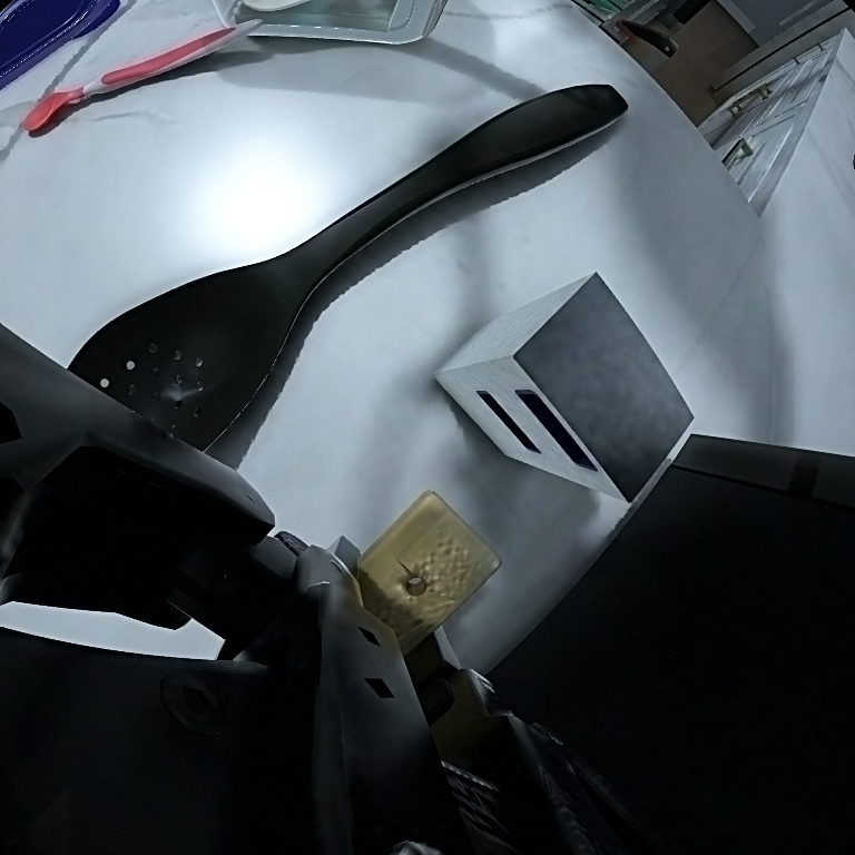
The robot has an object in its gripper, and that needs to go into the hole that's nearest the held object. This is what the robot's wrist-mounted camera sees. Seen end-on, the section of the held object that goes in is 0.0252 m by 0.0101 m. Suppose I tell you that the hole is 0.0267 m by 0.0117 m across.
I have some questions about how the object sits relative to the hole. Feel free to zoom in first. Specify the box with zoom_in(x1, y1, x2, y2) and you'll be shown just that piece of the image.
zoom_in(370, 310, 700, 640)
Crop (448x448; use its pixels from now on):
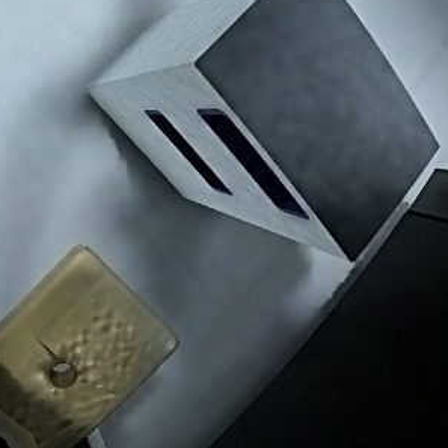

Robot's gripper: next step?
Roll the object 9° clockwise, as seen from its back end. Move the object 4.9 mm away from the viewer. Then slide it straight in.

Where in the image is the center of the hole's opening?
(253, 164)

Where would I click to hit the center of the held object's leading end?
(132, 289)

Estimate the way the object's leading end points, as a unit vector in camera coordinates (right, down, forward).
[0.71, -0.70, 0.09]

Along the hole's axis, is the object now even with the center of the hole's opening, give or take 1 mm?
No

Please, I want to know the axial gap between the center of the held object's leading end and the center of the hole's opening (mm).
33.4 mm

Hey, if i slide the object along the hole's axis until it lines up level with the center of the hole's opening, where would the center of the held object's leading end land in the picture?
(257, 158)

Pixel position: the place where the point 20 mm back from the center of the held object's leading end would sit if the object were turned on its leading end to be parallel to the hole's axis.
(53, 366)
